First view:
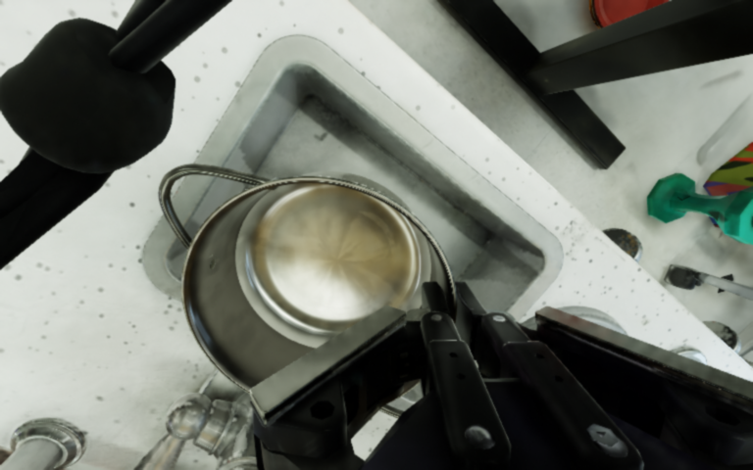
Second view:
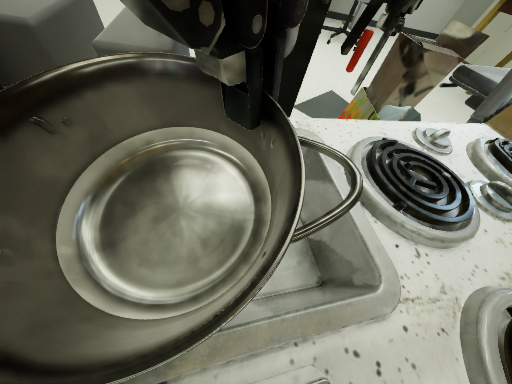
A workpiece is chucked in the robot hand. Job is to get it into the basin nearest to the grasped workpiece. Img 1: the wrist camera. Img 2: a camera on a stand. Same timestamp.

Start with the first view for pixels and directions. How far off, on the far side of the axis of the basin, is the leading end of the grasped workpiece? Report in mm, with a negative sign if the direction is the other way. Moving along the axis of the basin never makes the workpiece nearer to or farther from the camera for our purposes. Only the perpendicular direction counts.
-11.4
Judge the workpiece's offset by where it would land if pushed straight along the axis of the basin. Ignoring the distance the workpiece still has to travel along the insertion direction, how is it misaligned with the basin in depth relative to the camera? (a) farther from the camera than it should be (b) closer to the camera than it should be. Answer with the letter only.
b
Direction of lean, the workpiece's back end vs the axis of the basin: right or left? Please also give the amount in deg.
9° left
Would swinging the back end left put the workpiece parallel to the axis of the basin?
no
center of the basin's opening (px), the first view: (370, 263)
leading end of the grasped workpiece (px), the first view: (336, 259)
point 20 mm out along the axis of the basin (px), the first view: (374, 275)
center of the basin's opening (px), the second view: (216, 204)
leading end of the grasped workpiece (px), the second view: (181, 209)
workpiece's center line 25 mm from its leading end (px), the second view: (168, 194)
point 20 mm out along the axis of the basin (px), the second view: (216, 189)
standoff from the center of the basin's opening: 10.4 mm
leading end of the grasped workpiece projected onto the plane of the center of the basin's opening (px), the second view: (183, 216)
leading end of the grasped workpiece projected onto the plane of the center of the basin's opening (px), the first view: (336, 254)
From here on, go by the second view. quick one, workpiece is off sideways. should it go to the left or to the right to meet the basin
to the right
